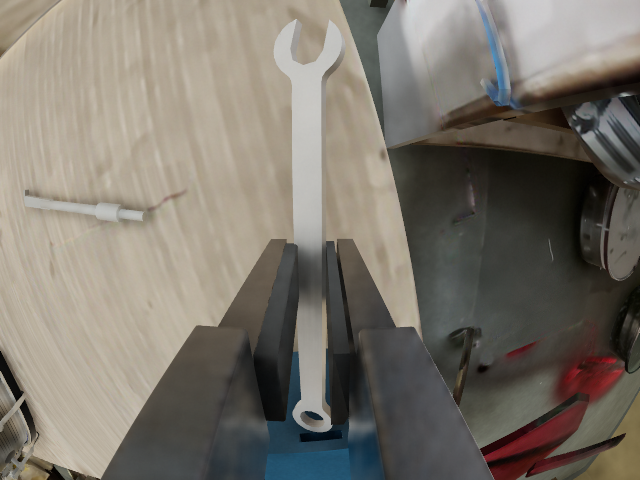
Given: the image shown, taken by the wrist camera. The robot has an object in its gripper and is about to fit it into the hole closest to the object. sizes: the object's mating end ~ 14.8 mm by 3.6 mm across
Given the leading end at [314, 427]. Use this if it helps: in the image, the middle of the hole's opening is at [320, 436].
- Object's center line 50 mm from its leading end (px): [310, 315]
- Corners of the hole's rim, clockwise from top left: [299, 433], [341, 429], [342, 438], [299, 442]
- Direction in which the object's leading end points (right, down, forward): [0.01, 0.96, 0.27]
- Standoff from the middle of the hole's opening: 1.4 mm
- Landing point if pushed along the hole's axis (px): [314, 430]
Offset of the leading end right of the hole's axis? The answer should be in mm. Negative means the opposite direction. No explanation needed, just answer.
-1.6
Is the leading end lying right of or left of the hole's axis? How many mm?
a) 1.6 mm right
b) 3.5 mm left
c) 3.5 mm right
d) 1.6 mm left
d
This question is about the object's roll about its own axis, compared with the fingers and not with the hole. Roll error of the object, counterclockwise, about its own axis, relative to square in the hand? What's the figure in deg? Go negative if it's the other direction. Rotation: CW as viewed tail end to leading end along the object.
-18.6
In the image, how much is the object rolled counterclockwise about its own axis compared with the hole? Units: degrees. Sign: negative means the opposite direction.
-20.7
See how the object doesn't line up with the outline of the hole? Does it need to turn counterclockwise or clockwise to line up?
counterclockwise
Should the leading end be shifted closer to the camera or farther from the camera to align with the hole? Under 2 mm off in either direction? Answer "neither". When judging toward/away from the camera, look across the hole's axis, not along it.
Closer
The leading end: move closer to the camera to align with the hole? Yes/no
Yes
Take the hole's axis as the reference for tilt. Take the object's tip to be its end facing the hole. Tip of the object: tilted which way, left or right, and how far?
5.2° to the left
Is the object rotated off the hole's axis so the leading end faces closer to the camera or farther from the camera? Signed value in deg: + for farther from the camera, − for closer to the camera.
3.6
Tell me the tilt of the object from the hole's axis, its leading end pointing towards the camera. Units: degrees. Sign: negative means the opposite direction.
-3.6
